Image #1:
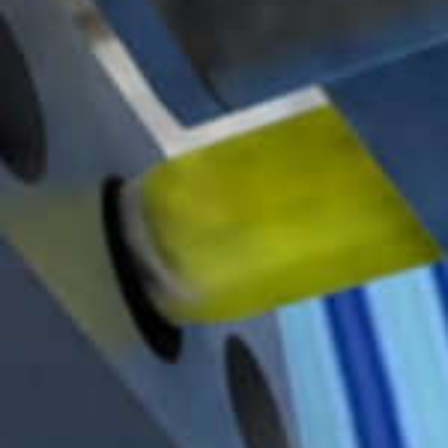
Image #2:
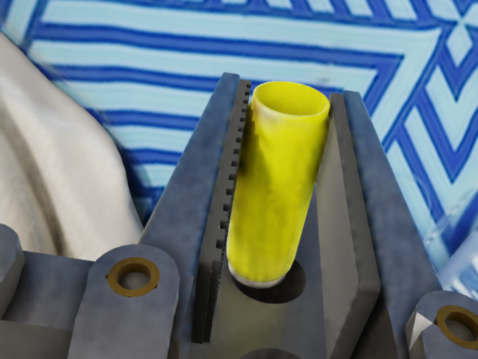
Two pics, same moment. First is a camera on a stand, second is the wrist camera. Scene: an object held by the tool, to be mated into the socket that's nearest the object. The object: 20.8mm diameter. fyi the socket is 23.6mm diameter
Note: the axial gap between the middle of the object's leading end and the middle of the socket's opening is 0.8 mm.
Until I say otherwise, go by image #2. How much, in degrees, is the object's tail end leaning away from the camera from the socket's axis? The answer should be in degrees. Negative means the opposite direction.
-4

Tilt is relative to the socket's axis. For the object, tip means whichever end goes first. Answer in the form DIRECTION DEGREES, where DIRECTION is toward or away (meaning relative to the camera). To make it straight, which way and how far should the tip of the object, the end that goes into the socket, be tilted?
toward 4

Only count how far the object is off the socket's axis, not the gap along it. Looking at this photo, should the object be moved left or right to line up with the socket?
It should be moved right.

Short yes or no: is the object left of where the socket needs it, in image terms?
Yes

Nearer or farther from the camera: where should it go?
nearer

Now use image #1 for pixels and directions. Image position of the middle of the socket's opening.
(142, 267)

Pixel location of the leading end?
(153, 253)

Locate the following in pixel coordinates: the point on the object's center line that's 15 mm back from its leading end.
(266, 217)

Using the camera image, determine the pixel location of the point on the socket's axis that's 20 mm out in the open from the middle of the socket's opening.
(300, 226)

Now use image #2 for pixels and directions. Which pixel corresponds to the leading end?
(257, 265)

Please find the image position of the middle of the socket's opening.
(268, 273)

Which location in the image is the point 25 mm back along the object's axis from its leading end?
(270, 203)

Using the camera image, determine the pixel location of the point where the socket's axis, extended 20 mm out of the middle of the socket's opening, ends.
(279, 222)

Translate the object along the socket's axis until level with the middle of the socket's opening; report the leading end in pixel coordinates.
(257, 267)

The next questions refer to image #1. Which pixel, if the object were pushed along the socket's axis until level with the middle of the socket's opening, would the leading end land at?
(147, 254)
